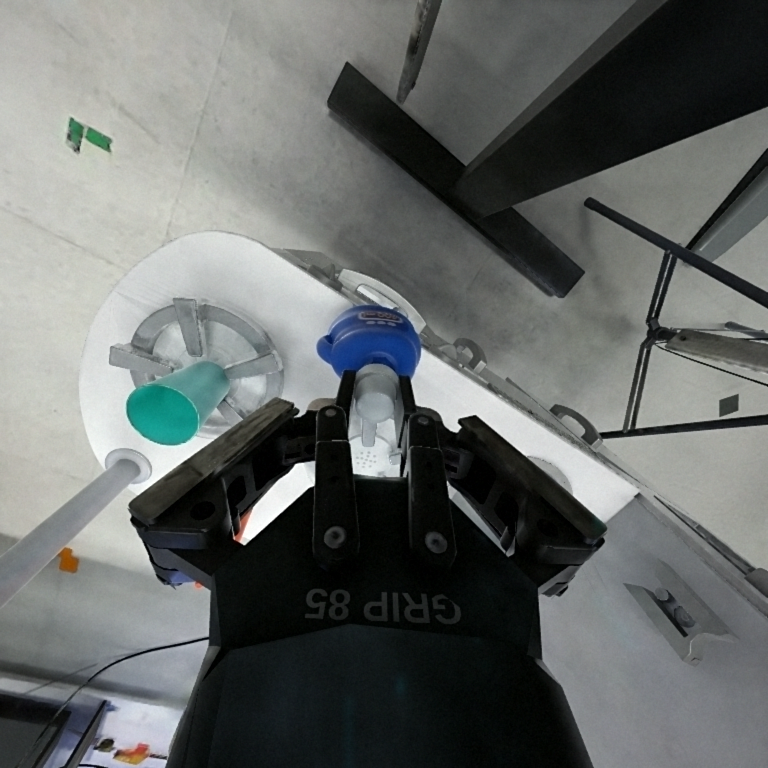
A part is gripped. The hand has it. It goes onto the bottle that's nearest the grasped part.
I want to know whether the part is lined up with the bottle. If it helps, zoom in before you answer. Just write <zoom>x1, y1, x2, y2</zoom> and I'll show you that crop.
<zoom>310, 330, 410, 430</zoom>
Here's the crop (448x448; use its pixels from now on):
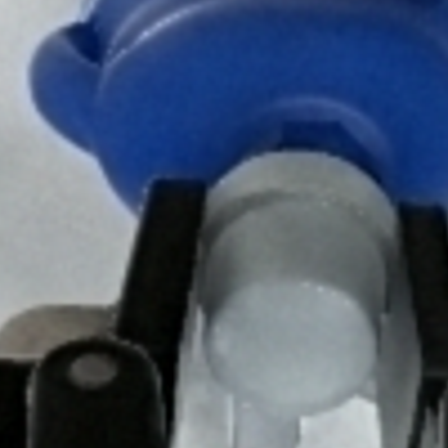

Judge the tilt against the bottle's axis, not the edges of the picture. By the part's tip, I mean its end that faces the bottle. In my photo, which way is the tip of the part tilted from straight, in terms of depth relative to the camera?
Toward the camera

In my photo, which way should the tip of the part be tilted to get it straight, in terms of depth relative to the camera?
Away from the camera

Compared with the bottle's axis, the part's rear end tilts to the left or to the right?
left
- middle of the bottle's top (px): (310, 209)
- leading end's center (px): (297, 238)
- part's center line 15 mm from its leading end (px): (292, 307)
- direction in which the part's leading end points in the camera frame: [0.02, -0.53, 0.85]
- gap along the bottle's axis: 9 mm
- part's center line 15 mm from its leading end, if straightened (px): (301, 288)
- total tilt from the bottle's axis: 10°
